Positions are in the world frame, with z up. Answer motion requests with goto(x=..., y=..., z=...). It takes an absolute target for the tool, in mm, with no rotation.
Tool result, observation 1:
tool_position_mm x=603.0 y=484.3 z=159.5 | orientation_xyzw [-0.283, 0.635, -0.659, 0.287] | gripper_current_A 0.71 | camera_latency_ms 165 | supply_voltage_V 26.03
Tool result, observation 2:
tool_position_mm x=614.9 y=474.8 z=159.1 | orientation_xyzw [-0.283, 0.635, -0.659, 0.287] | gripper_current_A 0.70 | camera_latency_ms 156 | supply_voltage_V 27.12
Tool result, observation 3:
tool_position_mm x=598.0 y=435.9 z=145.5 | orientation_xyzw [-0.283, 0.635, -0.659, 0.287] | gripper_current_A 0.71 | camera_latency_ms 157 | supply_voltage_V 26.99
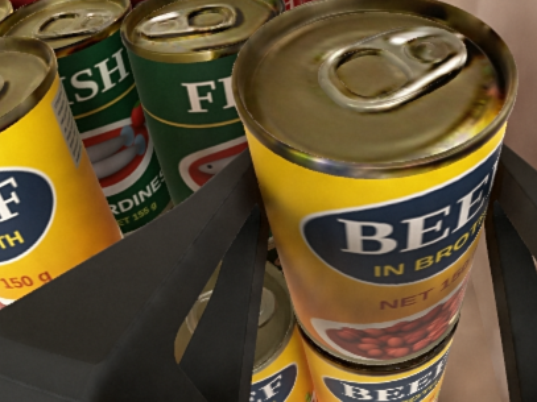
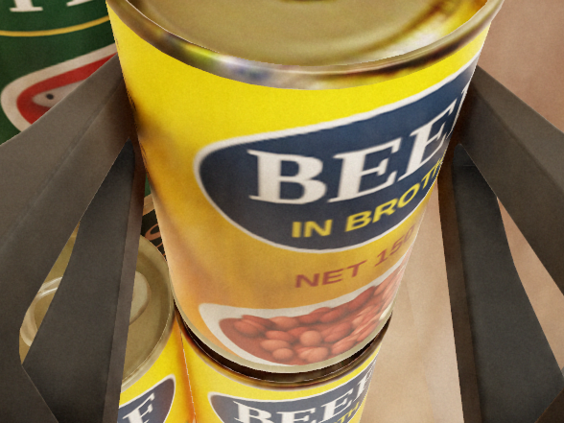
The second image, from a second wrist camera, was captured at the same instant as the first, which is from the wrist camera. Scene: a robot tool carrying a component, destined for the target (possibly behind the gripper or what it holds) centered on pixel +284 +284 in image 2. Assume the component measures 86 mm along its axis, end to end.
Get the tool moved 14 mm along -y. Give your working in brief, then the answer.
Now at x=598.0 y=435.9 z=145.5
Move by x=0.0 y=-14.0 z=0.0
x: 598.0 + 0.0 = 598.0
y: 435.9 - 14.0 = 421.9
z: 145.5 + 0.0 = 145.5
Answer: goto(x=598.0, y=421.9, z=145.5)

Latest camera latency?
157 ms

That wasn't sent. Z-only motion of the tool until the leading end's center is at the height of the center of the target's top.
goto(x=598.0, y=435.9, z=137.2)

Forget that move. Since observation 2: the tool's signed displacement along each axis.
x=-16.9 y=-38.9 z=-13.6
